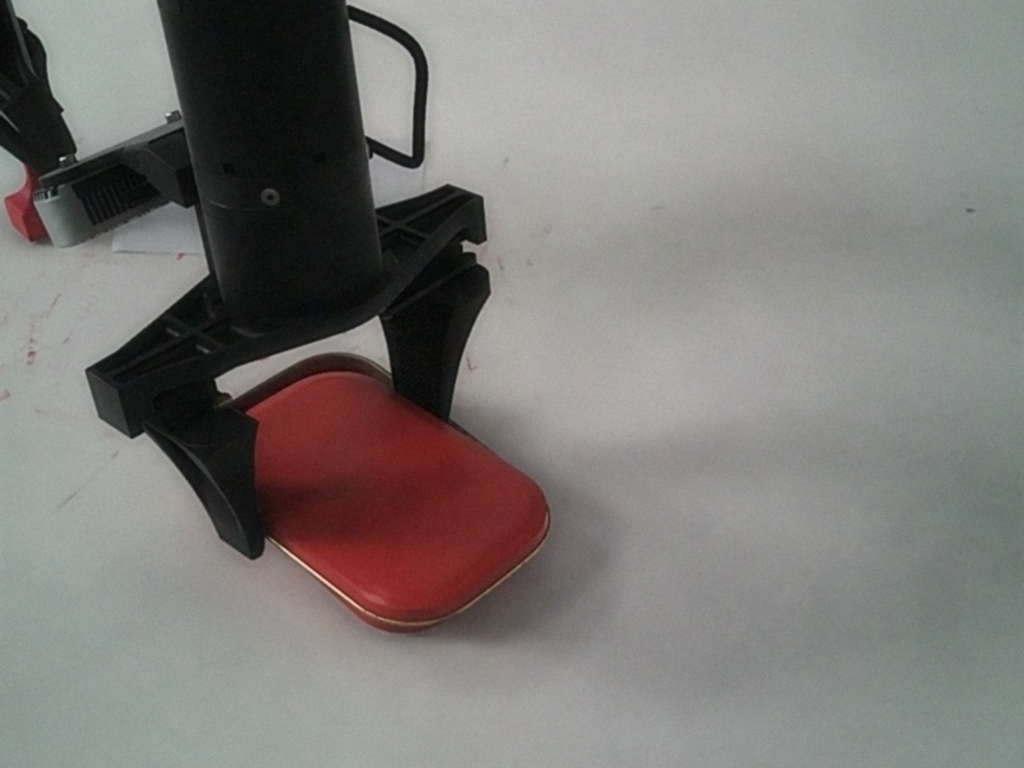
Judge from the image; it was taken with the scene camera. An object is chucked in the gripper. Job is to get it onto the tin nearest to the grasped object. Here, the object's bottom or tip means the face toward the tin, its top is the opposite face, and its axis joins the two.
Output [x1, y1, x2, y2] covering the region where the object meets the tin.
[100, 178, 690, 768]
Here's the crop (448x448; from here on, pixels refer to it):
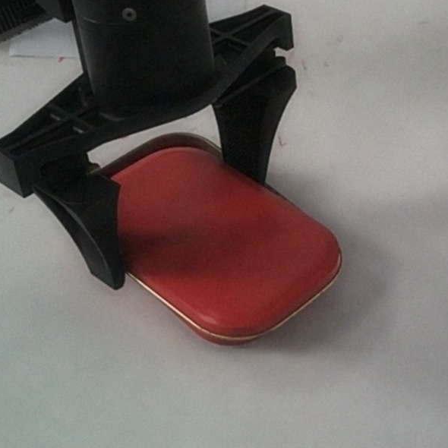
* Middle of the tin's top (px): [202, 216]
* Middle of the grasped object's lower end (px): [207, 238]
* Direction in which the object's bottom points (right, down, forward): [0.01, 0.78, 0.63]
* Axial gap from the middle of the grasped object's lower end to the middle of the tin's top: 0.0071 m
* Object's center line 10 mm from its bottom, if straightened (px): [206, 225]
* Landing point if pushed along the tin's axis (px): [208, 248]
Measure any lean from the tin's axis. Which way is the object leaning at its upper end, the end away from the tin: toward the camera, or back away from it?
Back away from it
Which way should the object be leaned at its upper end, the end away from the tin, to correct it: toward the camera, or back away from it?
Toward the camera
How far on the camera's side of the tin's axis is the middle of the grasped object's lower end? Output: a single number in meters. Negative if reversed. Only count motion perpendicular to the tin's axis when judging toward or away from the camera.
+0.0223
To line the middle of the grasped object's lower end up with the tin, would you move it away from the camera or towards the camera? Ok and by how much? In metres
0.0223 m away
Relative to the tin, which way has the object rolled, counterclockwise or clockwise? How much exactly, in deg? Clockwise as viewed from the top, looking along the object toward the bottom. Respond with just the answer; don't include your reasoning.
2° counterclockwise
